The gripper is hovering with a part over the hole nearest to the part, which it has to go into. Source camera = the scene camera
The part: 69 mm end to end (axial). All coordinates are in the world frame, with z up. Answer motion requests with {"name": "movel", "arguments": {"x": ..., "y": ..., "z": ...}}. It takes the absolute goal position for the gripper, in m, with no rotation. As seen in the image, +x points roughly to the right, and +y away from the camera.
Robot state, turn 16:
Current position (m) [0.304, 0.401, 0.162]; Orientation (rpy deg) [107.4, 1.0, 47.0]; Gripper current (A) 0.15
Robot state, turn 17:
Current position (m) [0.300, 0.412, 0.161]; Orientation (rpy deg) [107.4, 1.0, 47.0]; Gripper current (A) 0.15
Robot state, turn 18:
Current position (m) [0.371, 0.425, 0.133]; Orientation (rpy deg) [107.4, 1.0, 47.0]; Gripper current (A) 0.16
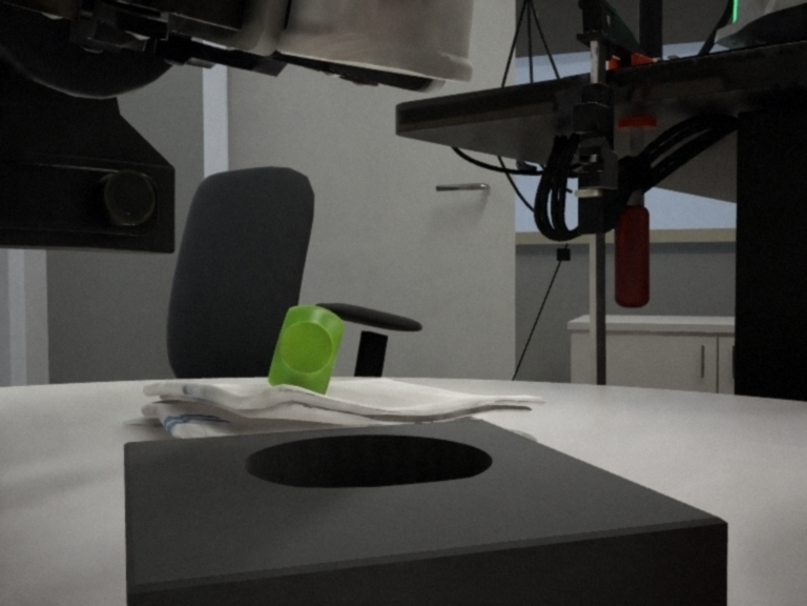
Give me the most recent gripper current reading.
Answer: 0.16 A
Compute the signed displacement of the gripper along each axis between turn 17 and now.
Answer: [0.071, 0.013, -0.028]
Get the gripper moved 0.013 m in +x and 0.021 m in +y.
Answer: {"name": "movel", "arguments": {"x": 0.384, "y": 0.446, "z": 0.133}}
